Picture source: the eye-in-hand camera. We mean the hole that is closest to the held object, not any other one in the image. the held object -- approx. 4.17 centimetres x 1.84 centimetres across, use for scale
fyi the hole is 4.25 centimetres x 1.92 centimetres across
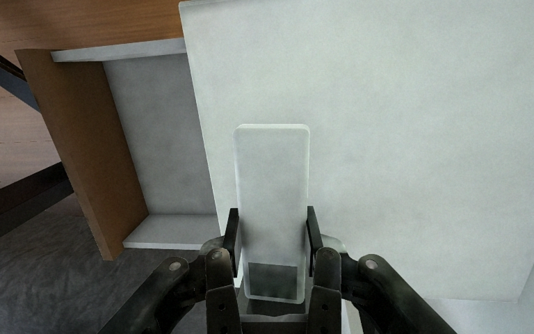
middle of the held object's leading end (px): [275, 293]
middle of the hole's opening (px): [276, 305]
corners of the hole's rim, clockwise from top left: [250, 293], [305, 295], [305, 319], [245, 316]
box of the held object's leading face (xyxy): [245, 281, 303, 306]
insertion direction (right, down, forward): [0.11, 0.92, 0.38]
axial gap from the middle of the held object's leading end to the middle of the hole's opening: 10.9 mm
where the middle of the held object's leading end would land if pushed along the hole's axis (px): [276, 303]
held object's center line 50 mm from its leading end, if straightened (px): [267, 236]
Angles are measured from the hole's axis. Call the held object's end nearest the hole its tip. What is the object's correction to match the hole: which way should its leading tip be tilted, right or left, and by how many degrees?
Right, 5 degrees
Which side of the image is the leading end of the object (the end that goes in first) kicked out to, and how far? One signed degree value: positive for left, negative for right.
5°
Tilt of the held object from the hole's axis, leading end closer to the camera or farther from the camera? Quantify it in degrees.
closer, 1°
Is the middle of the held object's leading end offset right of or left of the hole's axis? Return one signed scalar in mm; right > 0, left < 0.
+0.4
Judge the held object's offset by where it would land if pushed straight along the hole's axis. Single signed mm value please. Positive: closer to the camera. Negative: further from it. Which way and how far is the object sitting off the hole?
-1.7
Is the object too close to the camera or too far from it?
Too far
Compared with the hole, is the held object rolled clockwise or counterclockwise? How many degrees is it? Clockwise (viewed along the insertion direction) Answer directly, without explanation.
clockwise, 1°
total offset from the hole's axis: 1.8 mm
